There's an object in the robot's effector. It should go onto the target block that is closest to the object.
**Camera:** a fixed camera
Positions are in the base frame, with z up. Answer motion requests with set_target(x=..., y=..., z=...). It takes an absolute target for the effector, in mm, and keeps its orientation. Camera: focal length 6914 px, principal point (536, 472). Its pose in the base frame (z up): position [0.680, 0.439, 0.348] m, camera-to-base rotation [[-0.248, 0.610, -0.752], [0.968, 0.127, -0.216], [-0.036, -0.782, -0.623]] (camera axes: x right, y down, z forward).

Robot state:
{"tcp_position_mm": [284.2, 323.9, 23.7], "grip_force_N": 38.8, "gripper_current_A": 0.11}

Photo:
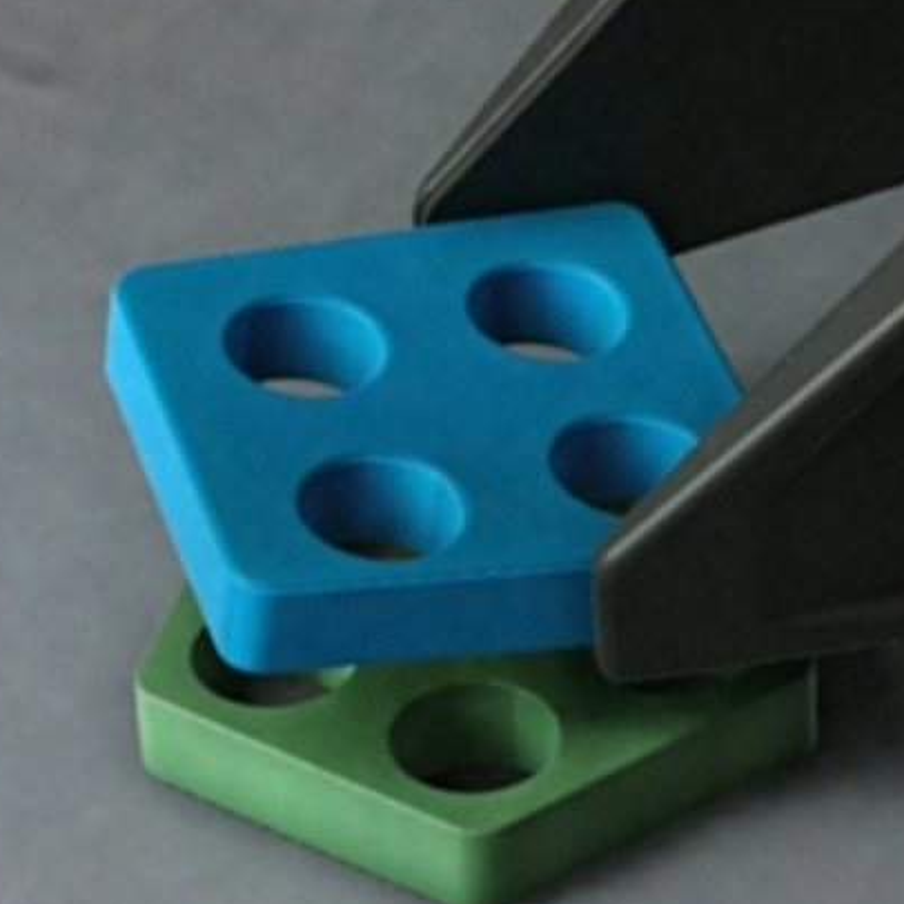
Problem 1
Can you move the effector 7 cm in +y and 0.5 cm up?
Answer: set_target(x=284.2, y=393.9, z=28.7)
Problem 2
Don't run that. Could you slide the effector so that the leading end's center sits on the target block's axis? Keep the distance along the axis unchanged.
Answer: set_target(x=284.8, y=326.2, z=23.7)
